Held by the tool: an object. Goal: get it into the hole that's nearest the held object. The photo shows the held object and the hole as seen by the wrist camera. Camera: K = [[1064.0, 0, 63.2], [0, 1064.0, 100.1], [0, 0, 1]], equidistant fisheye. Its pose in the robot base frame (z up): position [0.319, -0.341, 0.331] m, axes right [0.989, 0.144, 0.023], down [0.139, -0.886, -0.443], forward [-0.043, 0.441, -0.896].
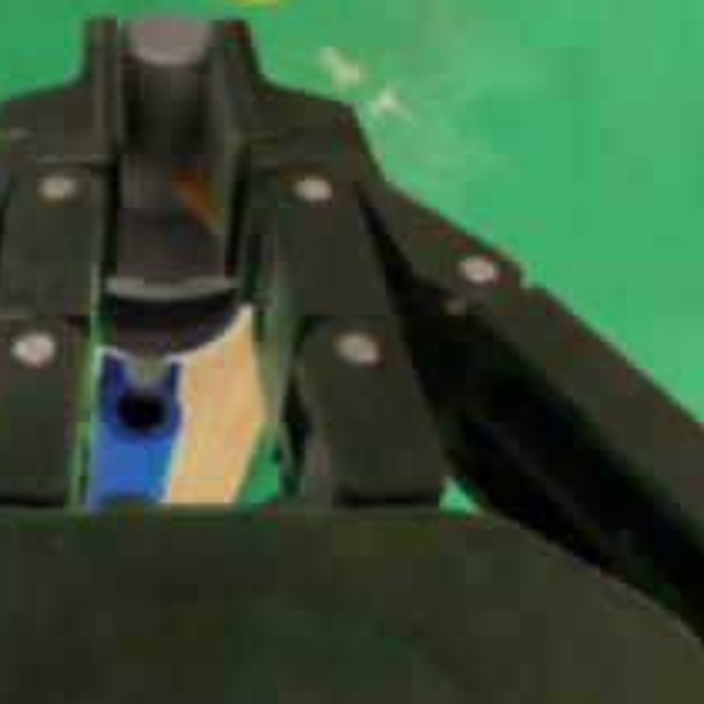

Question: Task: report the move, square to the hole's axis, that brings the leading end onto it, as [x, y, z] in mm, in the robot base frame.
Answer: [0.1, -4.5, 2.4]

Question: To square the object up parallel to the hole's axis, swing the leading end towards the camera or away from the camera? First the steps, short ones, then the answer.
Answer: If it were straight, the object would be seen about 41° from end-on
It's seen about 39° from end-on
Its rear end leans 41 - 39 = 2° towards the camera, so its leading end points away from the camera
So: towards

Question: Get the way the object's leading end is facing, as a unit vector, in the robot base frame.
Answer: [0.09, -0.45, -0.89]

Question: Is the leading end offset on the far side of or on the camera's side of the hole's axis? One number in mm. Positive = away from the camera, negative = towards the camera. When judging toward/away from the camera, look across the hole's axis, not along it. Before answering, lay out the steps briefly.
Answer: Leading end at [144, 374], hole at [140, 410]
Gap along the axis ≈ 5.1 mm
Pushed straight in, it lands at [141, 391]
Its miss has a component of 19.6 px away from the camera
Scale that way ≈ 3.89 px/mm
Offset = 19.6 / 3.89 = 5.0 mm
So: 5.0

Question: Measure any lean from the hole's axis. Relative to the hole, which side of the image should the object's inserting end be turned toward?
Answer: Left

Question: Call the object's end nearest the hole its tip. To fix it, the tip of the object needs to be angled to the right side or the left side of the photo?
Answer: It needs to be angled to the left side.
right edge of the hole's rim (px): [162, 415]
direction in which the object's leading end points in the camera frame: [0.01, 0.81, 0.59]
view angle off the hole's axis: 39°
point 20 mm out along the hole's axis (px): [155, 344]
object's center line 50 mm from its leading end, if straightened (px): [187, 179]
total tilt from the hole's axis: 6°
